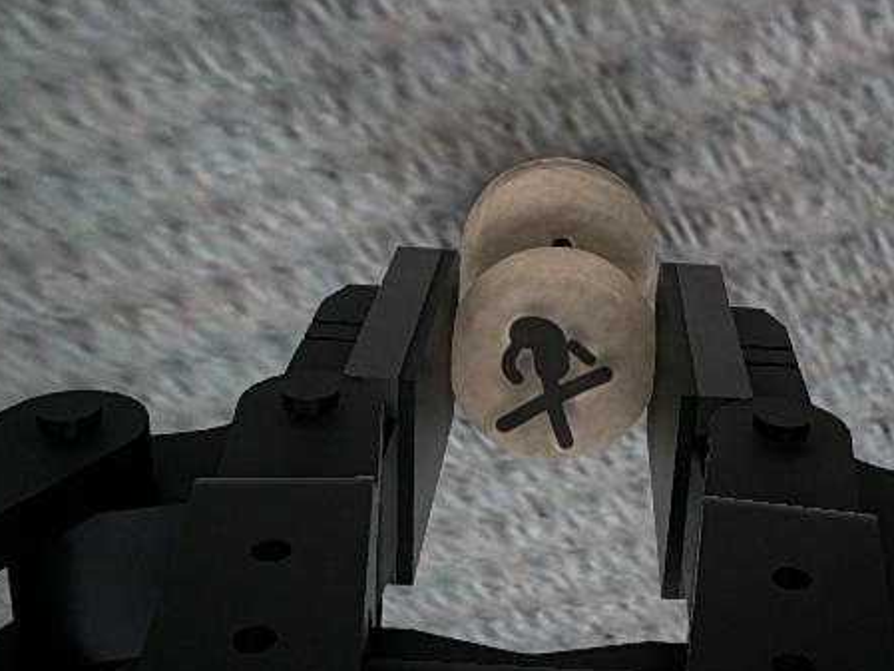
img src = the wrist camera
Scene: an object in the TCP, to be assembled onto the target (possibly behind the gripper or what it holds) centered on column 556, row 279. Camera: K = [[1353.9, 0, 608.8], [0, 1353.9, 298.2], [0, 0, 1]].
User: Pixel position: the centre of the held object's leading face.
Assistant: (555, 335)

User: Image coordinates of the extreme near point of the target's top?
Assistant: (562, 203)

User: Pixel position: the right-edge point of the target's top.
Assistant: (650, 286)

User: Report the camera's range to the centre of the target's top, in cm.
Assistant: 17.2 cm

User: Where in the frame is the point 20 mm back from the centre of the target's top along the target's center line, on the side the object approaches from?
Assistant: (548, 388)

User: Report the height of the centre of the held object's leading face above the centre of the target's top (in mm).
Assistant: 10.3 mm

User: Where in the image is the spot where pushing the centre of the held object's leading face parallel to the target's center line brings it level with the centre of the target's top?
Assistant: (559, 281)

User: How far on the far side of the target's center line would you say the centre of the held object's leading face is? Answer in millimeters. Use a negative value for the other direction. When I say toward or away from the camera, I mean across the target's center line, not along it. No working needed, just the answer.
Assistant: 0.3

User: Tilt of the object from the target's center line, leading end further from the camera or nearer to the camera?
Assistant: Further

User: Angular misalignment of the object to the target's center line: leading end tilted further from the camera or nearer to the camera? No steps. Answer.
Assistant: Further
